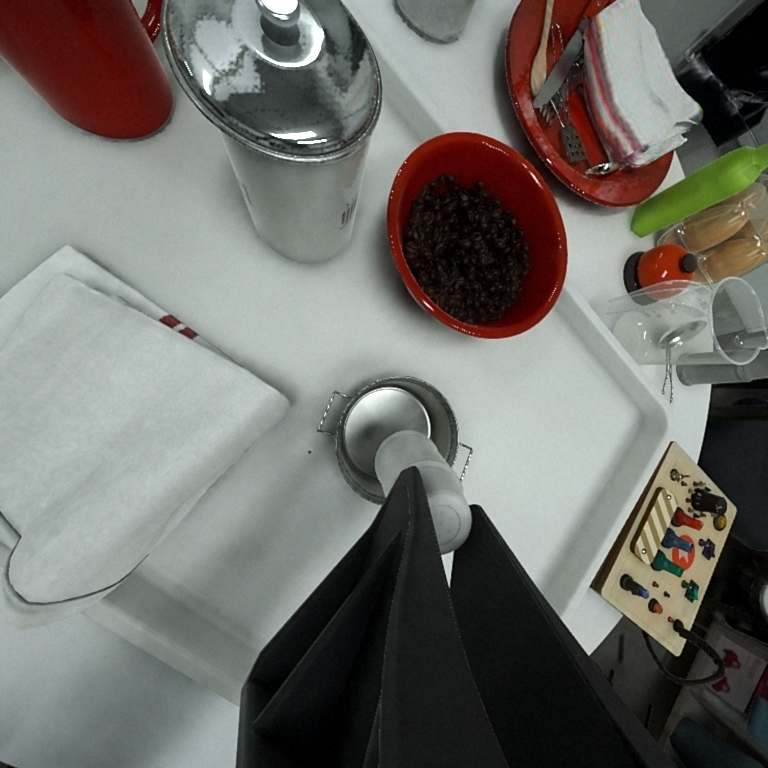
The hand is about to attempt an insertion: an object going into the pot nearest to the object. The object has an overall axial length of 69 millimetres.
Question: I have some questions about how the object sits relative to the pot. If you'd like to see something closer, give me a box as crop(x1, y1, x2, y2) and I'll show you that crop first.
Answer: crop(280, 360, 580, 660)
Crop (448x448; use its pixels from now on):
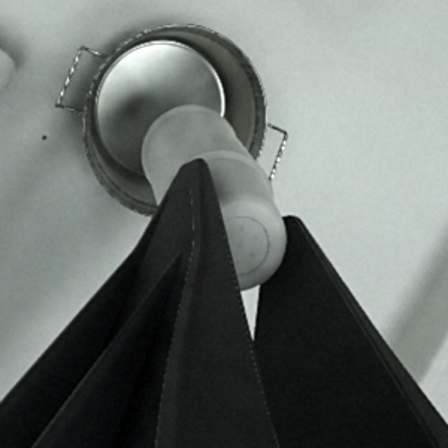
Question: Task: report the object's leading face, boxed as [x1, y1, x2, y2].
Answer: [141, 104, 237, 200]
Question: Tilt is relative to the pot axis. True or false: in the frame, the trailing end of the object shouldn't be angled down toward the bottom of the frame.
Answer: True
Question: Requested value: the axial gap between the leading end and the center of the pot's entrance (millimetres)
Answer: 16.1 mm
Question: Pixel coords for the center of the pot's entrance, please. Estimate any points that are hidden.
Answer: [181, 120]
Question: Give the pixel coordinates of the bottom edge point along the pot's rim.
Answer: [181, 216]
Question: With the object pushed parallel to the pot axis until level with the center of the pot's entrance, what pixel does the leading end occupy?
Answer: [179, 143]
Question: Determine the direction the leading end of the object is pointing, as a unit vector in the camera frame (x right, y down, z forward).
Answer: [-0.10, -0.05, 0.99]
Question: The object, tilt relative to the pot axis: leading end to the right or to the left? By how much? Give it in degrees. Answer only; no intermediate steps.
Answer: right, 9°
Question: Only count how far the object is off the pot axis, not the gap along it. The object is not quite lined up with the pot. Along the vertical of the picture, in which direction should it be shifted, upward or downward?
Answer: Upward
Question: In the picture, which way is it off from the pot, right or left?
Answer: left
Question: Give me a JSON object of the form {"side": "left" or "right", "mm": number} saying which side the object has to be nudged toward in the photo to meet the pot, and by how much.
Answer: {"side": "right", "mm": 1.4}
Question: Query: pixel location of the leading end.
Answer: [189, 152]
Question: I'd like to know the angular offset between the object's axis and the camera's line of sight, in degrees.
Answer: 24°
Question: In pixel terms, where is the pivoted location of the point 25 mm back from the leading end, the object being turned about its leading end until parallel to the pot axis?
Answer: [211, 170]
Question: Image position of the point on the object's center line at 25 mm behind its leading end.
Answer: [202, 176]
